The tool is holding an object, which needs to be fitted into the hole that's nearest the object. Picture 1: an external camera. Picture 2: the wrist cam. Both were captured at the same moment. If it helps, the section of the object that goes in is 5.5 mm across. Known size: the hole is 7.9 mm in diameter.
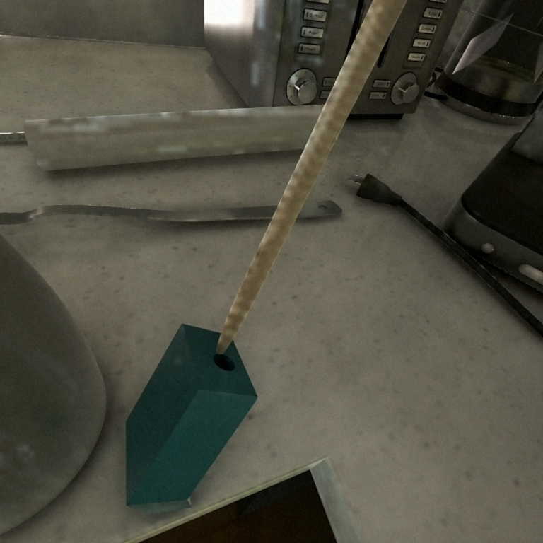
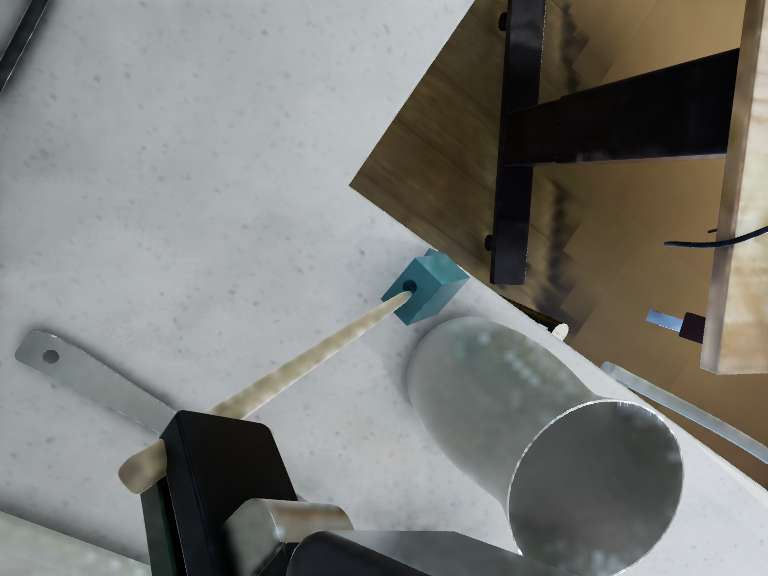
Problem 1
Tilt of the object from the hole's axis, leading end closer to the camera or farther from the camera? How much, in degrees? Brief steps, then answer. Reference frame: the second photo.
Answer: Leading end at (409, 293)
50 mm back along its center line: (383, 310)
If it were straight, that would be at (365, 304)
The difference has a component of 15.5 px closer to the camera
At about 2.06 px/mm, that's 15.5 / 2.06 = 7.5 mm
Its back end leans asin(7.5 / 50) = 9° that way, so its leading end points farther from the camera
Answer: Farther, 9°
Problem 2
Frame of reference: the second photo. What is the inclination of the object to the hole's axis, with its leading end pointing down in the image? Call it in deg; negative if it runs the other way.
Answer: -5
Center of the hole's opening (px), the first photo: (224, 362)
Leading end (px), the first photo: (219, 352)
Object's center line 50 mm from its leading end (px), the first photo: (287, 211)
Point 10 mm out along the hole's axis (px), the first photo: (239, 338)
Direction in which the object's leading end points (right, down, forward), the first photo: [-0.42, 0.83, 0.38]
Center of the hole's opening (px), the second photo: (409, 287)
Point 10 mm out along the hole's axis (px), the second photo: (401, 289)
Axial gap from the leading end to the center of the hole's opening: 2.1 mm
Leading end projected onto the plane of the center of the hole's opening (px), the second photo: (411, 292)
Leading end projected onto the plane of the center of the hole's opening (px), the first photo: (216, 357)
